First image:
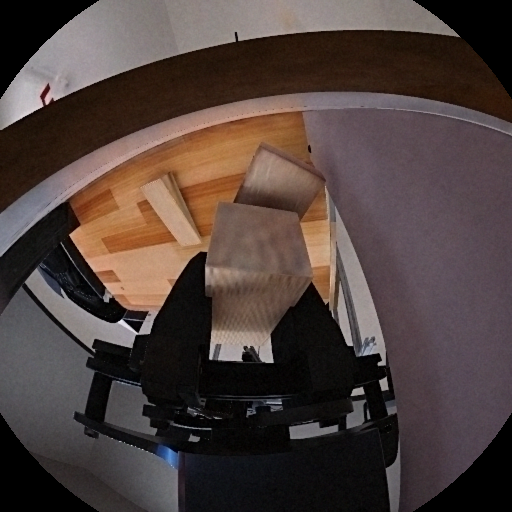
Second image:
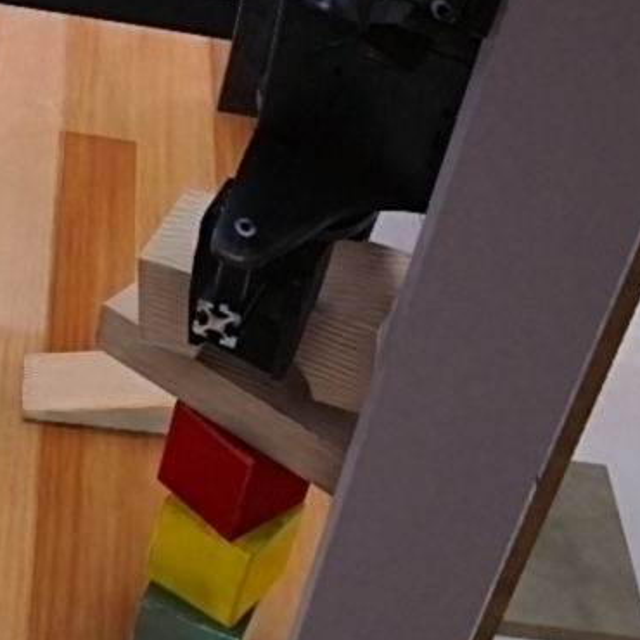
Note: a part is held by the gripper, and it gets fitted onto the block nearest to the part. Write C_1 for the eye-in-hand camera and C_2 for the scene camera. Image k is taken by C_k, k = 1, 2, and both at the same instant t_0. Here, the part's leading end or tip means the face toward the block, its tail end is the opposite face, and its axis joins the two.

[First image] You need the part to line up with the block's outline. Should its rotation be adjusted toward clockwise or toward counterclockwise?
It should be adjusted toward clockwise.
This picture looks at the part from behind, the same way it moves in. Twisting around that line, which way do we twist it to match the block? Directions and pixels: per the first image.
Clockwise.
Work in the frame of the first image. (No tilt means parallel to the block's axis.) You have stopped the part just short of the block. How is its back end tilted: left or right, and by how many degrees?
Right, 10°
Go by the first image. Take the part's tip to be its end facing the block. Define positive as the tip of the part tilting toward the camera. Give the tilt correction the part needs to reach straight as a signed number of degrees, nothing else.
-7
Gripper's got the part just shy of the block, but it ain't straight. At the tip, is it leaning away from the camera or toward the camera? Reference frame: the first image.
Toward
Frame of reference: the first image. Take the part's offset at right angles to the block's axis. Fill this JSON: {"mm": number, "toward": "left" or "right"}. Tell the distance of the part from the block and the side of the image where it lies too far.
{"mm": 1, "toward": "right"}
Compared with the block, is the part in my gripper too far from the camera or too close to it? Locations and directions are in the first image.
It's too far from the camera.
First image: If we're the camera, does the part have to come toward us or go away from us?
toward us
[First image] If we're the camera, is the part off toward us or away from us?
away from us
